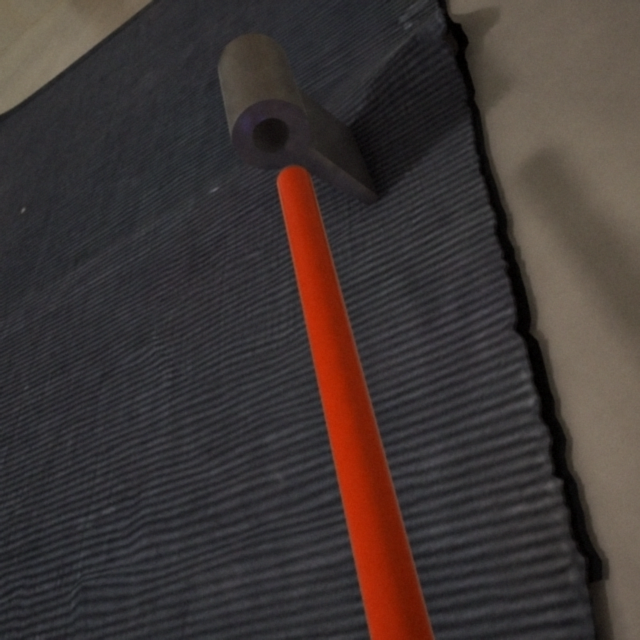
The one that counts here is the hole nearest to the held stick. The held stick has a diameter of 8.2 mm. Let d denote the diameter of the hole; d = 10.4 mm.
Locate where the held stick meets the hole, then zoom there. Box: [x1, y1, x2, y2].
[160, 30, 390, 260]
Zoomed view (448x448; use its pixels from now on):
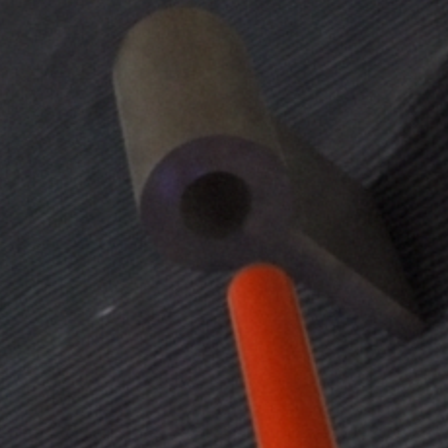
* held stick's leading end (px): (260, 292)
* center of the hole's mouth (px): (217, 206)
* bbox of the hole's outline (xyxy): [179, 171, 254, 239]
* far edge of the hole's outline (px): (226, 238)
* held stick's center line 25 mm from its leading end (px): (290, 420)
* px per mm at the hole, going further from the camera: 6.5
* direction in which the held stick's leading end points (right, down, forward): [-0.16, -0.69, 0.71]
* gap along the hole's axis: 28.5 mm
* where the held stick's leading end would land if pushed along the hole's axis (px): (226, 173)
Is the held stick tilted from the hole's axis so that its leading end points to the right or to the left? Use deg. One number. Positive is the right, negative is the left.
1
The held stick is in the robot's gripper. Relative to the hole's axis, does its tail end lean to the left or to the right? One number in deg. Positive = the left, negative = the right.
1
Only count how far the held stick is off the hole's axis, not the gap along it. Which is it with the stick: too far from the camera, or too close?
Too close to the camera, 4.4 mm.
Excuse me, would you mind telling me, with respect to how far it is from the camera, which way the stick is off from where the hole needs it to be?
Too near the camera
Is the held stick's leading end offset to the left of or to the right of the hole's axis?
right
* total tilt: 2 degrees
